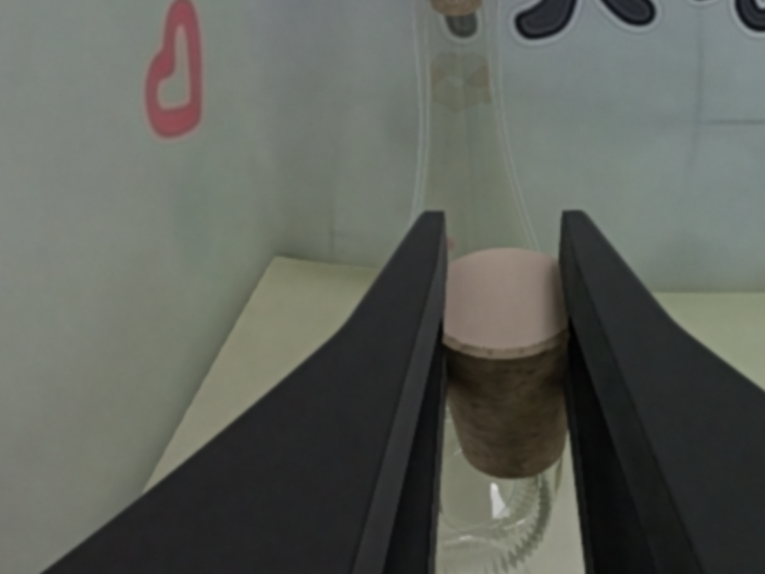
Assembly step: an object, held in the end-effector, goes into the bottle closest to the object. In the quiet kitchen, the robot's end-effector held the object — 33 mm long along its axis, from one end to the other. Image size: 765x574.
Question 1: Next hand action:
Swing the object's top 4 degrees towards the camera, pivoting on its leading end. Shift the object 10.4 mm left and 3.8 mm towards the camera. Then slide it straight in.
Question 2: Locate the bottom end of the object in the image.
[513, 442]
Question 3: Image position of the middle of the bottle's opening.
[449, 470]
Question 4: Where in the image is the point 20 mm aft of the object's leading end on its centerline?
[507, 361]
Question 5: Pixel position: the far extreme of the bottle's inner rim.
[445, 417]
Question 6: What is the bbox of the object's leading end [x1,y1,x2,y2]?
[460, 404, 566, 482]
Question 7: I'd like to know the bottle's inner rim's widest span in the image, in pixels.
141 px
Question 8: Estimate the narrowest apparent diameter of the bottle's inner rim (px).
111 px
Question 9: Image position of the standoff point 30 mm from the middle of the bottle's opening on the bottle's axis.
[432, 357]
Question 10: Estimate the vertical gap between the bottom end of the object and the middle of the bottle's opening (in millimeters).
1.4 mm
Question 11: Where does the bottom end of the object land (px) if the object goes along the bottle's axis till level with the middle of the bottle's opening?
[513, 446]
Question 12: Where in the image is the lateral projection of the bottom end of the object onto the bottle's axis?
[448, 466]
